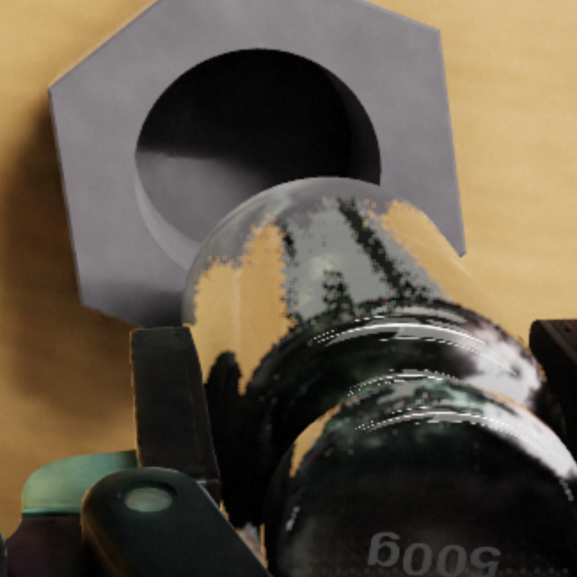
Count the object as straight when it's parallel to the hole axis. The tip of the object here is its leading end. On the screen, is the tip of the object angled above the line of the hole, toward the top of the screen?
Yes
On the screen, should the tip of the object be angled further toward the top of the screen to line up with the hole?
No
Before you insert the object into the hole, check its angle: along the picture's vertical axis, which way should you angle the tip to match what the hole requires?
Down
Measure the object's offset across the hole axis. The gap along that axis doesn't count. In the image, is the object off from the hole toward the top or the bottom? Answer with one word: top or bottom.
bottom
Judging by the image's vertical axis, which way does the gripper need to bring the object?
Up
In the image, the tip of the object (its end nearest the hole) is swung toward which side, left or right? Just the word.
left
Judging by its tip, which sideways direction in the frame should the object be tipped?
Right
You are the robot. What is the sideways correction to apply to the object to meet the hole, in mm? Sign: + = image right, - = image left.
-6.2 mm
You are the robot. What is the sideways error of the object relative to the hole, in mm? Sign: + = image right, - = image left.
+6.2 mm
